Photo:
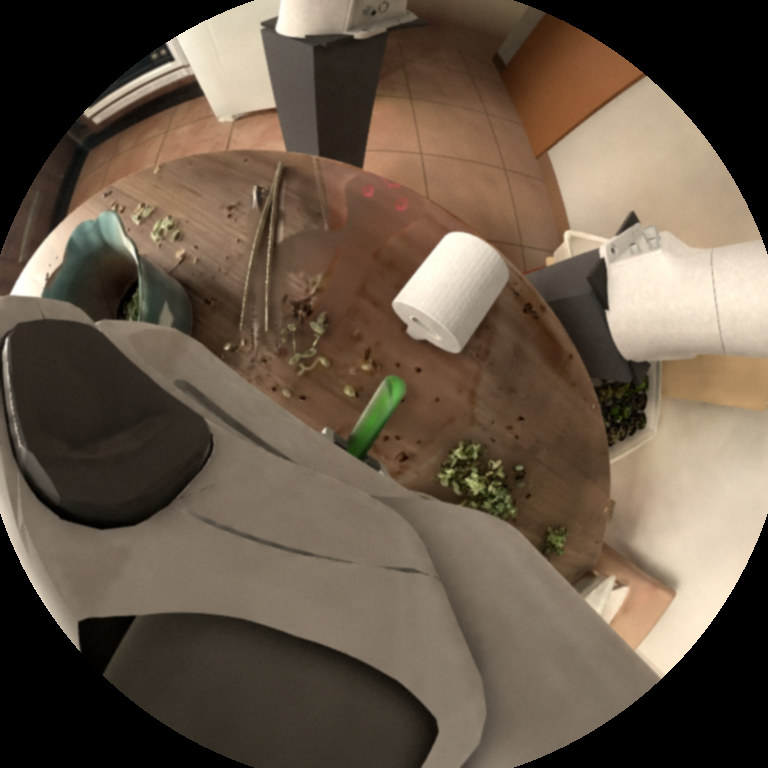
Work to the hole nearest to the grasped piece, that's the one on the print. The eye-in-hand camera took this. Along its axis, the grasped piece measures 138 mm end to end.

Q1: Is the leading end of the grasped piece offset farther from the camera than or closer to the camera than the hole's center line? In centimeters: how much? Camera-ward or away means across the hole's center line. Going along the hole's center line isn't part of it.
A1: Hard to tell from this view: somewhere between 0.1 cm closer and 1.0 cm farther. I'd look again from closer, or from another side.
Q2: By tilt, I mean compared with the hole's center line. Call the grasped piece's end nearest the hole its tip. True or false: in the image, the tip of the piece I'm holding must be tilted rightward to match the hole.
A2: True
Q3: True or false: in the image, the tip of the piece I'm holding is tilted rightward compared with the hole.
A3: False
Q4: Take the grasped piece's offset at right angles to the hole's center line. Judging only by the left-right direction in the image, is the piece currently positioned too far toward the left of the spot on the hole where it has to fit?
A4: No
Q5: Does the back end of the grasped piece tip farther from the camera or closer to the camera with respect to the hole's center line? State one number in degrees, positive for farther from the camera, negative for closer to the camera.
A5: -9
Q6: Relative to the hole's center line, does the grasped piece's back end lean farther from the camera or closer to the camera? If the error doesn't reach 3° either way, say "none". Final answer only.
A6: Closer
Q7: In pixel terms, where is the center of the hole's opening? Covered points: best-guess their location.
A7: [425, 328]
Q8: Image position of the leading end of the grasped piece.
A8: [399, 378]
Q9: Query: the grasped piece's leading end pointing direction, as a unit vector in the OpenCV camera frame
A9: [0.54, -0.83, 0.15]
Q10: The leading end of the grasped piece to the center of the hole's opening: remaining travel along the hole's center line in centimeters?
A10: 3.4 cm
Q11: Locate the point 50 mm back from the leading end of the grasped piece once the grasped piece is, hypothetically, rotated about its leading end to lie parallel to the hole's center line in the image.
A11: [351, 444]
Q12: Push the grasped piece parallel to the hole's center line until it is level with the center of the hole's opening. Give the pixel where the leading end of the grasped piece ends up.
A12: [432, 333]
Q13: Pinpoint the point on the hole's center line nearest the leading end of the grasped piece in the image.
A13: [392, 373]
